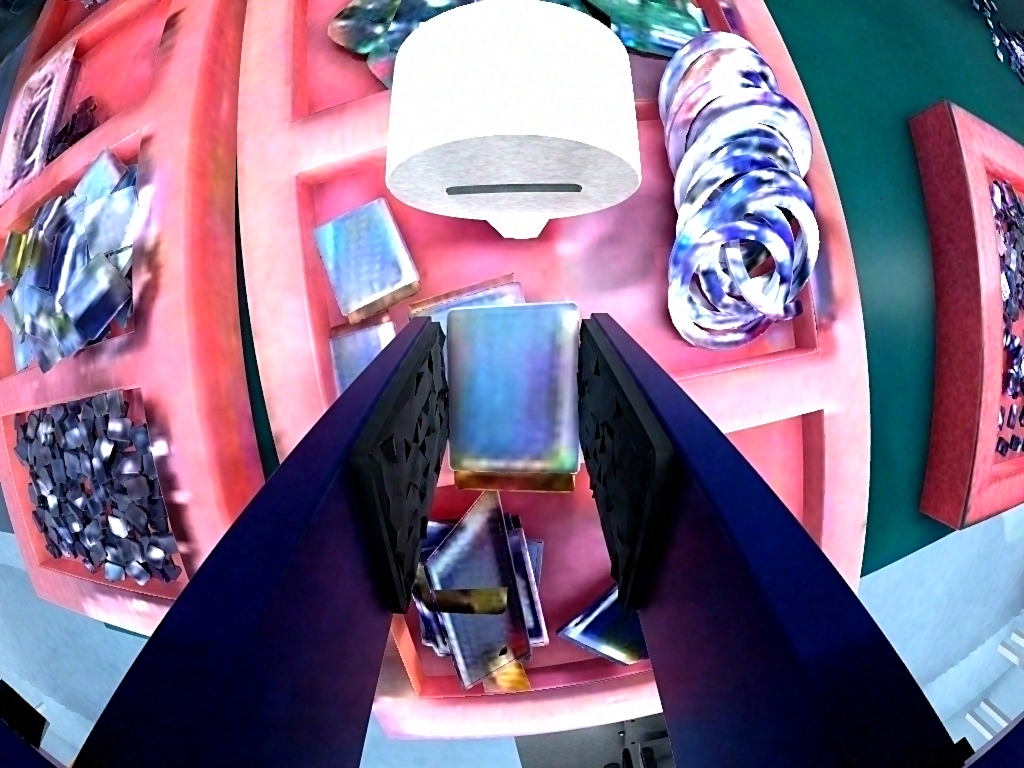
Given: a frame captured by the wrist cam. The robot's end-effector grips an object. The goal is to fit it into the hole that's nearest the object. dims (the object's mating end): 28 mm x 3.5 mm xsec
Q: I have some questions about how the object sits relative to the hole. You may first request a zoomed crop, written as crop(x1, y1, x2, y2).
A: crop(270, 80, 710, 520)
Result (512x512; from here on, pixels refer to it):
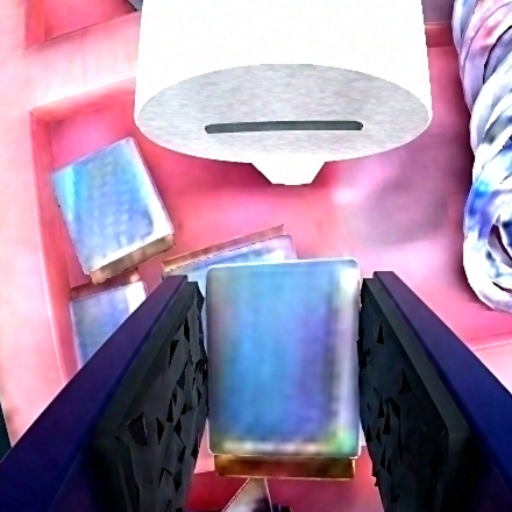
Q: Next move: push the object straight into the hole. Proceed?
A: No. Shift the object 2.9 mm away from the viewer. Then guide it straight in.
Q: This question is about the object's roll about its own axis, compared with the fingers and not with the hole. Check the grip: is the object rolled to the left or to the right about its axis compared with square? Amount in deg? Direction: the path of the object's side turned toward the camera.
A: left, 2°
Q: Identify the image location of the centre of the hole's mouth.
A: (283, 125)
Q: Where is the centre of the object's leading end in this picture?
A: (283, 258)
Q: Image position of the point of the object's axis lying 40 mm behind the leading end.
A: (286, 476)
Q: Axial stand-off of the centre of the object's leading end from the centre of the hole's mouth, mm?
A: 25.8 mm
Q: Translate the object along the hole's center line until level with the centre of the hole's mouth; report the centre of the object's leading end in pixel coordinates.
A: (282, 120)
